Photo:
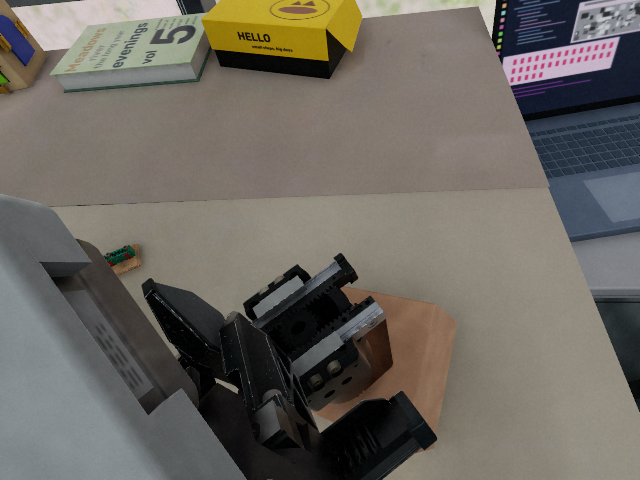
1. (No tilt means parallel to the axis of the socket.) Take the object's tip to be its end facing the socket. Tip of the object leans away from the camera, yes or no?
Yes
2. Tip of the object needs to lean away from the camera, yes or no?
No
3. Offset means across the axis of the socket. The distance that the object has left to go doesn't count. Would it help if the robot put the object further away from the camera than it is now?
No
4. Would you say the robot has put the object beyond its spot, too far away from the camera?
Yes
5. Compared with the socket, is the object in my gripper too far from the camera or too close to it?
It's too far from the camera.
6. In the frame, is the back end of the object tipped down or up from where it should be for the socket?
up
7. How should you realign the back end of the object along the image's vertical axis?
Tilt it down
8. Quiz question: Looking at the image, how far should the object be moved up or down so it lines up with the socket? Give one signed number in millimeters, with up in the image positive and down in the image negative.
+12.2 mm
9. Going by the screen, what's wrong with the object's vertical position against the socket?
It's low
